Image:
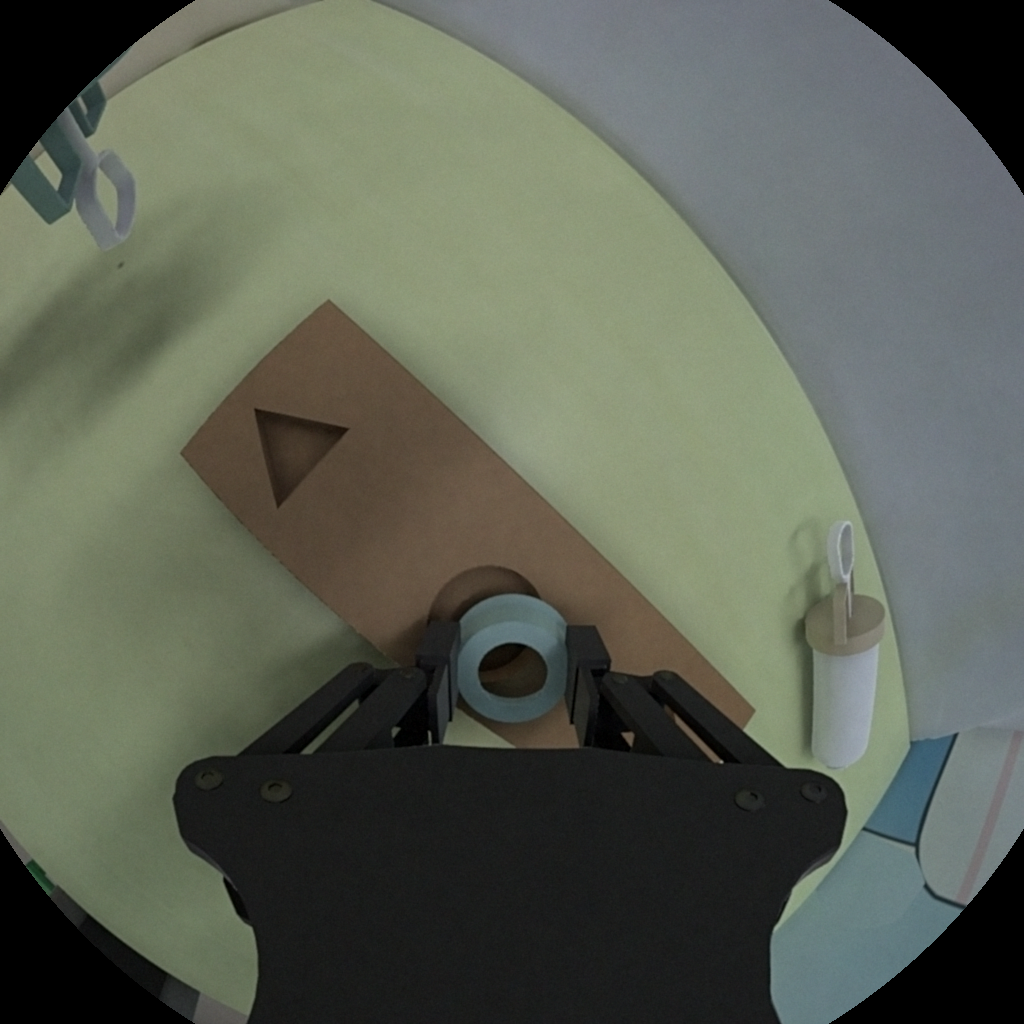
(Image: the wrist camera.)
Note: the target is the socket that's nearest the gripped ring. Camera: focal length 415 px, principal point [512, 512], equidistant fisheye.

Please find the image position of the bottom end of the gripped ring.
[512, 652]
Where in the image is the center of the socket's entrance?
[488, 625]
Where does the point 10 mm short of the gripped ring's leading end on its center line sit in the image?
[512, 666]
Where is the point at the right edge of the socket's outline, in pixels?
[546, 621]
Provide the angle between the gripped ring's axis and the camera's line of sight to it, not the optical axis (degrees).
22
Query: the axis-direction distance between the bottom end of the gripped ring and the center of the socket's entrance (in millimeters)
6.4
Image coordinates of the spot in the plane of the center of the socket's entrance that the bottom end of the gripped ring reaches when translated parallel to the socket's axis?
[506, 646]
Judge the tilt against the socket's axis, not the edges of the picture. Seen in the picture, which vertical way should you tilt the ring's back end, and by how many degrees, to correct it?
Up, 4°
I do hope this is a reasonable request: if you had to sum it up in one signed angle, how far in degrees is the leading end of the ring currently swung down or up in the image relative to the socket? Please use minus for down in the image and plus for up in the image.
+4°
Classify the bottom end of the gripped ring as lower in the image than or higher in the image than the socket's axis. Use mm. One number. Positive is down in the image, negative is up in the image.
7.1
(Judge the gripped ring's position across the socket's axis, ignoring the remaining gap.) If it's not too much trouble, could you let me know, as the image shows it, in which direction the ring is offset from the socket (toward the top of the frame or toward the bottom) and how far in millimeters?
Toward the bottom of the frame, 7.1 mm
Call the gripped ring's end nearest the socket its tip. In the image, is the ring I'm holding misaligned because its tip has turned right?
Yes
